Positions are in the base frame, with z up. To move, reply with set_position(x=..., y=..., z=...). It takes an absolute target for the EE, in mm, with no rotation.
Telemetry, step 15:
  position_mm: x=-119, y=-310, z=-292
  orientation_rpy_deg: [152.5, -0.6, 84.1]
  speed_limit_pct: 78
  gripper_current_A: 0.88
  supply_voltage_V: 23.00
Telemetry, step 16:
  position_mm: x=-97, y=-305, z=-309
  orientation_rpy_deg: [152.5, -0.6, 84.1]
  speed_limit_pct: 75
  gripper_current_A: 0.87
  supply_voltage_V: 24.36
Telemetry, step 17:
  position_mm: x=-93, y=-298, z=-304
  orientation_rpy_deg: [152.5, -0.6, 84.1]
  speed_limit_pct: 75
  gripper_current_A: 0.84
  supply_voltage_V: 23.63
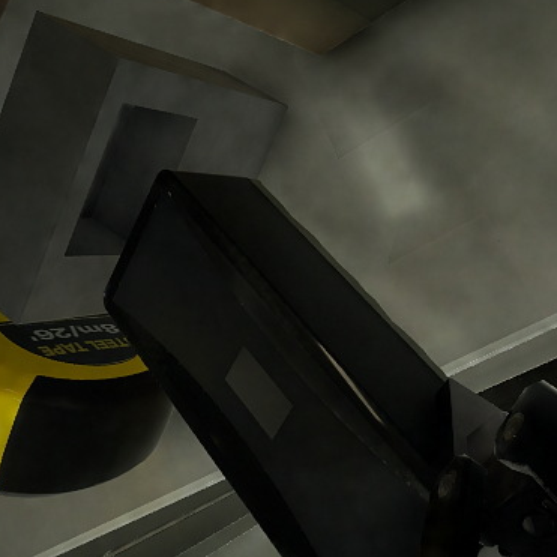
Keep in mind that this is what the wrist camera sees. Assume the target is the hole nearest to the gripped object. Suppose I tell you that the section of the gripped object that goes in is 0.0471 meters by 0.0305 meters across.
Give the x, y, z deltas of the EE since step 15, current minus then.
x=26, y=12, z=-12
